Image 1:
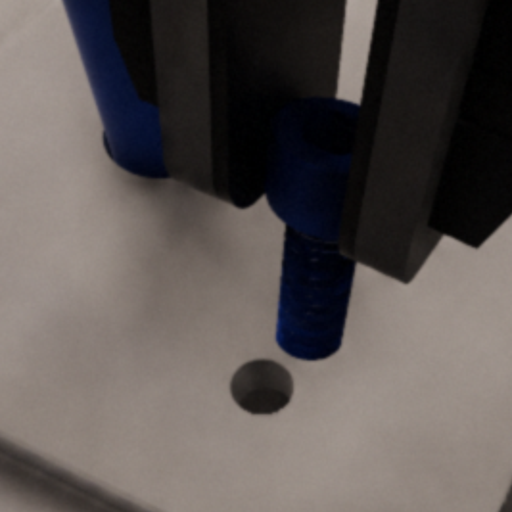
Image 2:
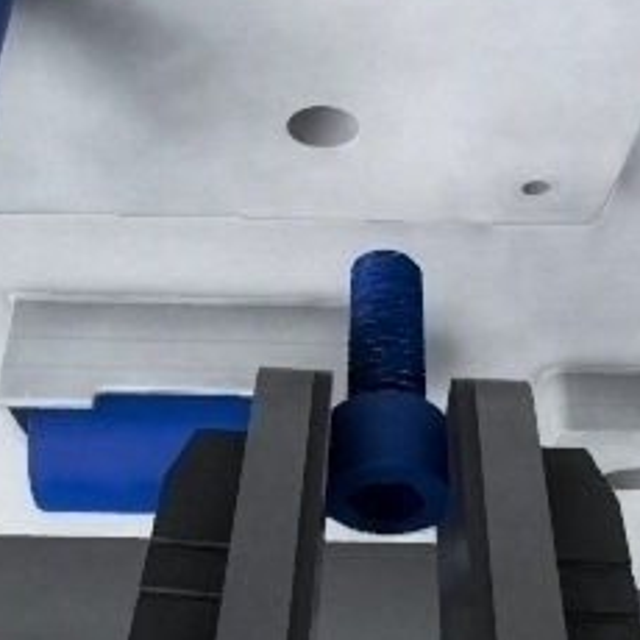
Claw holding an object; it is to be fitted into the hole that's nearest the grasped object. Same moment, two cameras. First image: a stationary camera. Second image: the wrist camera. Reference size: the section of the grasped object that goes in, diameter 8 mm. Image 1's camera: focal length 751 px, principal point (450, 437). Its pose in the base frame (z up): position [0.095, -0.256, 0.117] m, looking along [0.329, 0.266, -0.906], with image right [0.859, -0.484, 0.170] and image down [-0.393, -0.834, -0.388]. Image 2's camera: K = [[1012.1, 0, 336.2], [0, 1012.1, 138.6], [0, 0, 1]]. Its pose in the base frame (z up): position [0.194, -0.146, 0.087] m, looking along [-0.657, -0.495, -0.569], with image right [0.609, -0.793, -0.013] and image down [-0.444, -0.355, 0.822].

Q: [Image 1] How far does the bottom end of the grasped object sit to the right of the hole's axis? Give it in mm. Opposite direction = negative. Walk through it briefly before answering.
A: Leading end at (308, 338), hole at (262, 386)
Gap along the axis ≈ 20.0 mm
Pushed straight in, it lands at (309, 407)
Its miss has a component of 45.1 px to the right
Scale that way ≈ 6.93 px/mm
Offset = 45.1 / 6.93 = 6.5 mm
Answer: 6.5
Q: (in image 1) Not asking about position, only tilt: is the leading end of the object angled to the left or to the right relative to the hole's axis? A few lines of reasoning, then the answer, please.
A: Leading end at (308, 338)
20 mm back along its center line: (327, 204)
If it were straight, that would be at (308, 236)
The difference has a component of 22.0 px to the right
At about 10.0 px/mm, that's 22.0 / 10.0 = 2.2 mm
Its rear end leans asin(2.2 / 20) = 6° that way, so its leading end points to the left
Answer: left
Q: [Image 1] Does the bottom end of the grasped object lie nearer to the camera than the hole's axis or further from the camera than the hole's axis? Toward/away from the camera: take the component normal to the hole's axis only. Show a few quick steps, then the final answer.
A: Image 1: leading end at (308, 338), hole at (262, 386)
Image 2: leading end at (386, 272), hole at (323, 128)
Let g be the gap along the axis, d the offset away from image 1's camera, and s the offset to the right in image 1
s ≈ 6.5 mm
In image 1 it looks 5.3 mm out along the axis: 0.45 g + 0.89 d - 0.06 s = 5.3
In image 2 it looks 16.1 mm out along the axis: 0.82 g - 0.49 d - 0.31 s = 16.1
Solving: g = 19.9 mm, d = -3.7 mm
Answer: nearer
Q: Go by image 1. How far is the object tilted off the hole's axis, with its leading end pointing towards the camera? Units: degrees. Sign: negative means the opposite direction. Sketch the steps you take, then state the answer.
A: If it were straight, the object would be seen about 30° from end-on
It's seen about 44° from end-on
Its rear end leans 44 - 30 = 14° further from the camera, so its leading end points nearer to the camera
Answer: 14
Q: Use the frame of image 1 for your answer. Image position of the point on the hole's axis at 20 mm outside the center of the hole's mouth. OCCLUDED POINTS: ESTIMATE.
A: (253, 313)
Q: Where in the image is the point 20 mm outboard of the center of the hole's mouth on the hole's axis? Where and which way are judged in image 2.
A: (320, 272)
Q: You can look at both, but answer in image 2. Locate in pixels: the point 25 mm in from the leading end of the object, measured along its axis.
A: (386, 471)
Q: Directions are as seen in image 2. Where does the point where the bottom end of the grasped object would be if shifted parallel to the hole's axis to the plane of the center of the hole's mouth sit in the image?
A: (384, 128)
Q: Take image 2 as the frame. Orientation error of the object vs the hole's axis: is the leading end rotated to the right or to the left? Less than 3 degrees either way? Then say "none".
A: none
